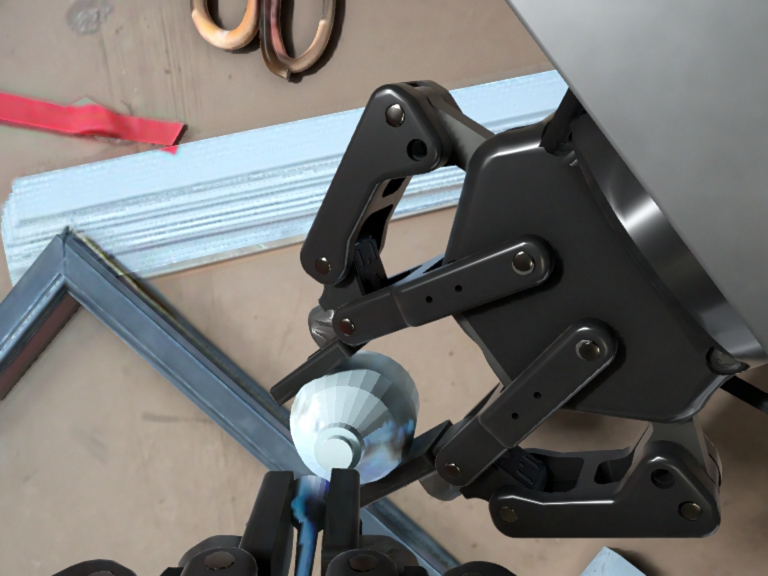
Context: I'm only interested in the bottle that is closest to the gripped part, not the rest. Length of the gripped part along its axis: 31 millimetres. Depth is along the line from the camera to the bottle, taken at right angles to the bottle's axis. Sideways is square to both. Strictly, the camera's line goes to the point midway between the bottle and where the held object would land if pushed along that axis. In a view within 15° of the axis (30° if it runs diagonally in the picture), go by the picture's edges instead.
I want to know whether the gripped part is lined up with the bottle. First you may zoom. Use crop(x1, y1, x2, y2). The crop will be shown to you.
crop(200, 356, 420, 576)
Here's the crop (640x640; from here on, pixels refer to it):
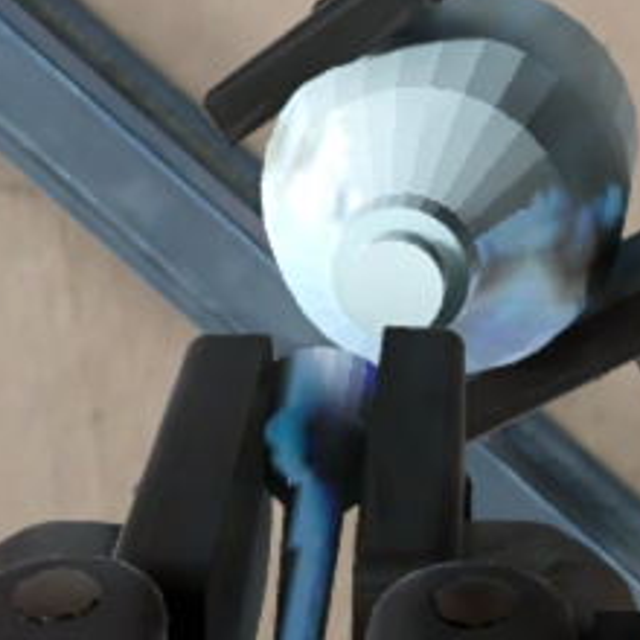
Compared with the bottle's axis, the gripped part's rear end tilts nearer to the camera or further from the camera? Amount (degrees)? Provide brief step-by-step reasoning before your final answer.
Leading end at [326, 408]
20 mm back along its center line: [298, 604]
If it were straight, that would be at [280, 503]
The difference has a component of 94.6 px further from the camera
At about 13.4 px/mm, that's 94.6 / 13.4 = 7.1 mm
Its rear end leans asin(7.1 / 20) = 21° that way, so its leading end points nearer to the camera
So: 21° further
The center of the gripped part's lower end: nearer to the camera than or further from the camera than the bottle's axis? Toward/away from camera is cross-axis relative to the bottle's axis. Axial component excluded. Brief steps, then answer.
Leading end at [326, 408], bottle at [393, 289]
Gap along the axis ≈ 15.0 mm
Pushed straight on, it lands at [353, 351]
Its miss has a component of 73.1 px further from the camera
Scale that way ≈ 10.9 px/mm
Offset = 73.1 / 10.9 = 6.7 mm
So: further
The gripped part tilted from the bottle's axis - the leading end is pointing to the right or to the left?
left
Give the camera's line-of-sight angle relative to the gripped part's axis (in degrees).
44
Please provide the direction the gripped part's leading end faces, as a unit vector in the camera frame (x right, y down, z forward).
[0.00, -0.44, 0.90]
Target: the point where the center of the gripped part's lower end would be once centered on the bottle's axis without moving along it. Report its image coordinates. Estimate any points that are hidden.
[370, 341]
